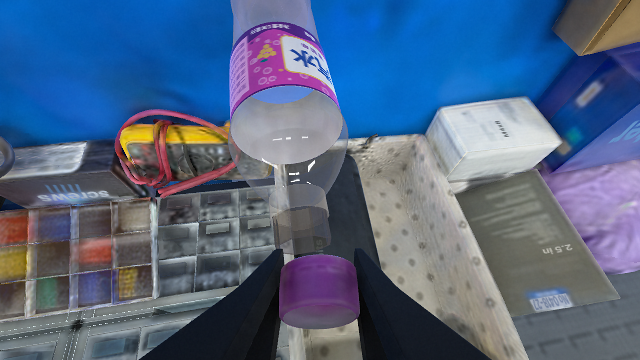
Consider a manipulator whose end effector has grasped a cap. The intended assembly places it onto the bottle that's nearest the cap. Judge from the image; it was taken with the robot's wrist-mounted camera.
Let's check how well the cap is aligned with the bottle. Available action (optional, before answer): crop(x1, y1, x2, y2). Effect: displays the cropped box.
crop(210, 180, 360, 330)
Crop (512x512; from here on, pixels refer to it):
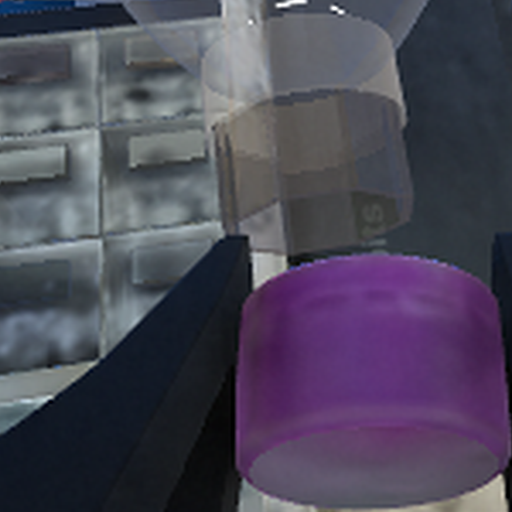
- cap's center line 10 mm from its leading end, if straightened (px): x=384, y=407
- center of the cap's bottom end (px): x=369, y=316
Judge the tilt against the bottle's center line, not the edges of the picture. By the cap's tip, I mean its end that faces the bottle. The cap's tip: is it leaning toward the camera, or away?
away
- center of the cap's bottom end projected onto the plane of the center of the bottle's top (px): x=354, y=218
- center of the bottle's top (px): x=319, y=223
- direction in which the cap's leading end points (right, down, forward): [-0.03, -0.72, 0.69]
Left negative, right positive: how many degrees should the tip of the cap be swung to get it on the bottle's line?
-7°
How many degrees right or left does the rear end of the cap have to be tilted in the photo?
7° right.
